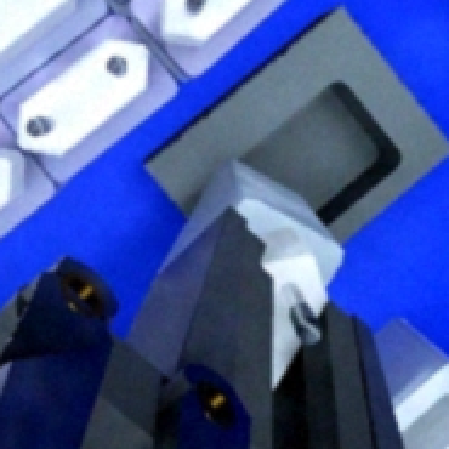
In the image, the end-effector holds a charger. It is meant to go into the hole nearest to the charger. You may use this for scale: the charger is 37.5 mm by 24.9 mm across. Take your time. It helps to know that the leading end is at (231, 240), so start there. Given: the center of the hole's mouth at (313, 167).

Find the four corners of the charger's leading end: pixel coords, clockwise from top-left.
(225, 153), (309, 200), (236, 324), (152, 280)
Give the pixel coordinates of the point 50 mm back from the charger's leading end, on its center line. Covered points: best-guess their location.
(255, 315)
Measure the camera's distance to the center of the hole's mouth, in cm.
20.8 cm
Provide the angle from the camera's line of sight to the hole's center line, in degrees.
13.3°
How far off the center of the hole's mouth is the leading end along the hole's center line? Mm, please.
Hard to tell from nearly end-on: roughly 0 to 22 mm. A side view would help.
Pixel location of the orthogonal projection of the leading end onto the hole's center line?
(316, 168)
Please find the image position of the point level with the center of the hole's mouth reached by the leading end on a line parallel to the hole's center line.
(230, 238)
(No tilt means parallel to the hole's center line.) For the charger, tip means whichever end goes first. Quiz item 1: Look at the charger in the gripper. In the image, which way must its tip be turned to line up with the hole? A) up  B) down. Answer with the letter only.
B
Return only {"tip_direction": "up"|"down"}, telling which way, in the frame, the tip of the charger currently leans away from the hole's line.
{"tip_direction": "up"}
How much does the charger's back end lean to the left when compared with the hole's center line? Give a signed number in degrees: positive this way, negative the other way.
0.9
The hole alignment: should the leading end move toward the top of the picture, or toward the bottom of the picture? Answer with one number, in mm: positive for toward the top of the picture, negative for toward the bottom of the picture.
18.2
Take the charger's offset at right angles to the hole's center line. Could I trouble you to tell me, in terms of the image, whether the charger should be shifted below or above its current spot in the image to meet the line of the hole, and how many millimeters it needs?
Above, 18.2 mm
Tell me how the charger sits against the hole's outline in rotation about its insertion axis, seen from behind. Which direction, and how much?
Counterclockwise, 21.7 degrees
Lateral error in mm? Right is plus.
-22.0 mm
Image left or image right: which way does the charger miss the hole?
Image left
